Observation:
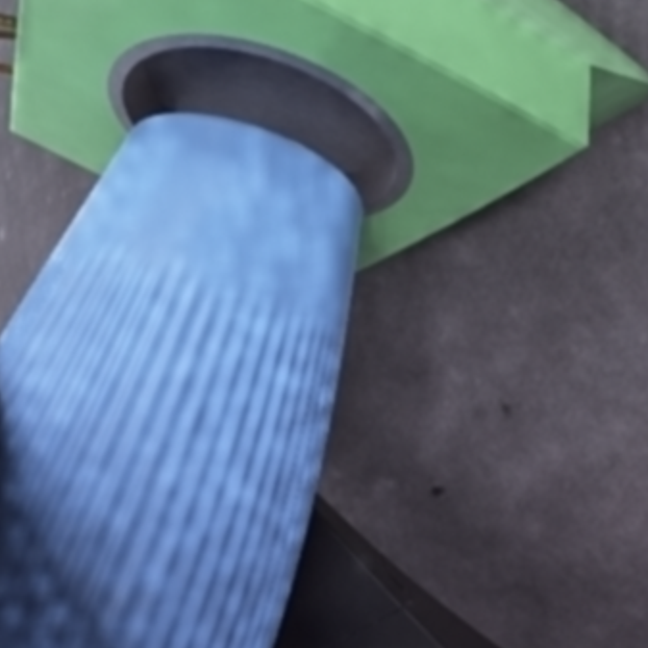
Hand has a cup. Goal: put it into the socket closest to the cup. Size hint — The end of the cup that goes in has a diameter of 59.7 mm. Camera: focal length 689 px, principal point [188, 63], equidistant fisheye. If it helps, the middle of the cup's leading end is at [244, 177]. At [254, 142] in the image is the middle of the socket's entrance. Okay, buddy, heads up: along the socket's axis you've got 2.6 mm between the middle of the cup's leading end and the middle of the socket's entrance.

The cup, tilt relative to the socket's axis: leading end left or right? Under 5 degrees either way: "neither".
neither

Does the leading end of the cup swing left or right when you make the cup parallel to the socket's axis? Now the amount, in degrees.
0.8 degrees right

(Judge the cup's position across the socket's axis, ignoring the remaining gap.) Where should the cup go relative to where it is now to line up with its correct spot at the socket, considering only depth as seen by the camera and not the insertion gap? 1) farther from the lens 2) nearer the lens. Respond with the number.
2

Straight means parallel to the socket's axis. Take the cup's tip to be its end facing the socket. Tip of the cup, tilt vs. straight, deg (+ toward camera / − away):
3.2°

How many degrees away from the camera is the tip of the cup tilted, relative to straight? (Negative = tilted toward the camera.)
-3.2°

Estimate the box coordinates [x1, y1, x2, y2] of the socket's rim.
[122, 46, 396, 213]

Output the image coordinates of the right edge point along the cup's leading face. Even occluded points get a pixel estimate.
[358, 217]

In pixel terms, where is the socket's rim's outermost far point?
[234, 197]

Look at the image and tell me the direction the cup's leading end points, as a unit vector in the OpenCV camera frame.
[0.35, -0.80, 0.50]

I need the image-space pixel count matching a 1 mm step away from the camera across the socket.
2.2

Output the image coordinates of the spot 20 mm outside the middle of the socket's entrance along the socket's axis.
[224, 221]

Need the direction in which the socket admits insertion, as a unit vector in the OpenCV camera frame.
[0.36, -0.76, 0.54]

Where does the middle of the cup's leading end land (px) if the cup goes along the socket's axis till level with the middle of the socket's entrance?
[248, 167]
